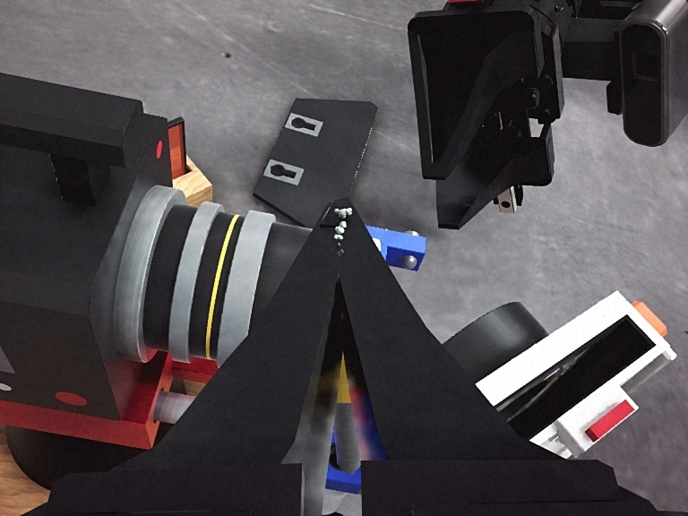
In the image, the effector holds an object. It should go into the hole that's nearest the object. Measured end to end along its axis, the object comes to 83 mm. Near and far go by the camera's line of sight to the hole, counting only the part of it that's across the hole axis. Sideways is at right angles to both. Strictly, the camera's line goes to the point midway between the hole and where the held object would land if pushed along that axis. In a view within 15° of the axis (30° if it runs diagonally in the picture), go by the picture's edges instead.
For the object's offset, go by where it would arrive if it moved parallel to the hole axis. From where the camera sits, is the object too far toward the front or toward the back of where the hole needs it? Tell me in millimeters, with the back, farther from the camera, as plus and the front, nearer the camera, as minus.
-6 mm
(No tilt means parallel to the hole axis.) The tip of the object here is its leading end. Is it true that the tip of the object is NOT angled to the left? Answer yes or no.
yes
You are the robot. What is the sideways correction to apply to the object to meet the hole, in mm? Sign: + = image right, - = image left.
-4 mm
